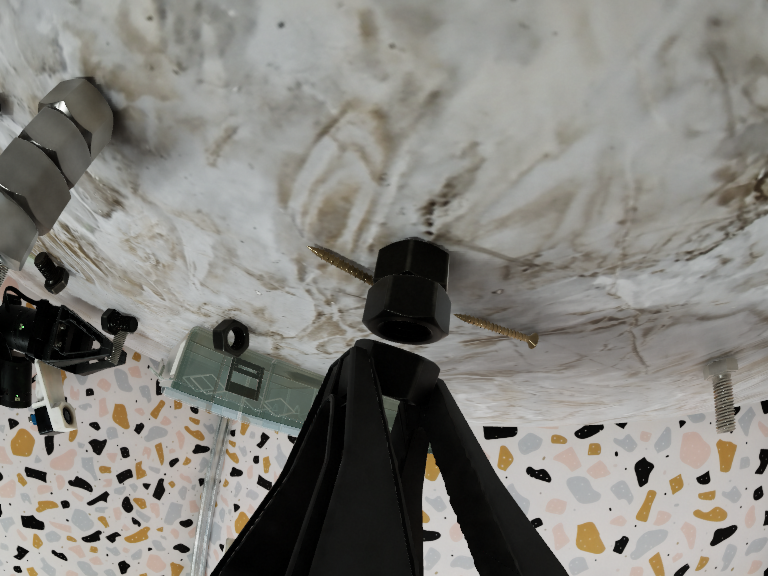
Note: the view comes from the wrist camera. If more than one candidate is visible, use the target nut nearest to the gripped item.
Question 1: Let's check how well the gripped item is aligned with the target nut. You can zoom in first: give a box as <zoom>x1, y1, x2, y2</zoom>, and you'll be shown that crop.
<zoom>320, 270, 500, 450</zoom>
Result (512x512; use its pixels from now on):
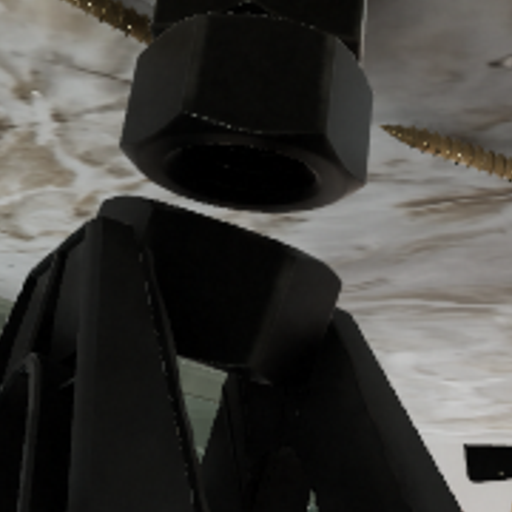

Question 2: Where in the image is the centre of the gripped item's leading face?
(226,231)

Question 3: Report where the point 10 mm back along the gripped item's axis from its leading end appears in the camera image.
(190,332)

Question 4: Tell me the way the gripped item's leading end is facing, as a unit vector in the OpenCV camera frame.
[0.34, -0.91, 0.25]

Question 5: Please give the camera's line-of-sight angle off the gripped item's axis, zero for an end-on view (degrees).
85 degrees

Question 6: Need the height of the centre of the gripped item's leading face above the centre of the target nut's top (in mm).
5.0 mm

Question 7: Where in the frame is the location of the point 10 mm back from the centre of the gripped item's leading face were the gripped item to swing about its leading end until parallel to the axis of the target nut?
(209,335)

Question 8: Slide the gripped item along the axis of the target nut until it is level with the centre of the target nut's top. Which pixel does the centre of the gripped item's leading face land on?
(233,182)

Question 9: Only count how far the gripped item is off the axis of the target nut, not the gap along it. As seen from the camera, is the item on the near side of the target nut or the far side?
far

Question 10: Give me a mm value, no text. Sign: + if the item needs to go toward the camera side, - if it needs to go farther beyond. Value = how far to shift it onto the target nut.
1.5

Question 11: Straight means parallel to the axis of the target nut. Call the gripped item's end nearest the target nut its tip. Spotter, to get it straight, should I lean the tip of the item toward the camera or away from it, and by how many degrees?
Away from the camera, 12°

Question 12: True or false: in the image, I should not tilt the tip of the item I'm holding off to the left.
False

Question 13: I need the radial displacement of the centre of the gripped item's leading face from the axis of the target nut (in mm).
1.7 mm
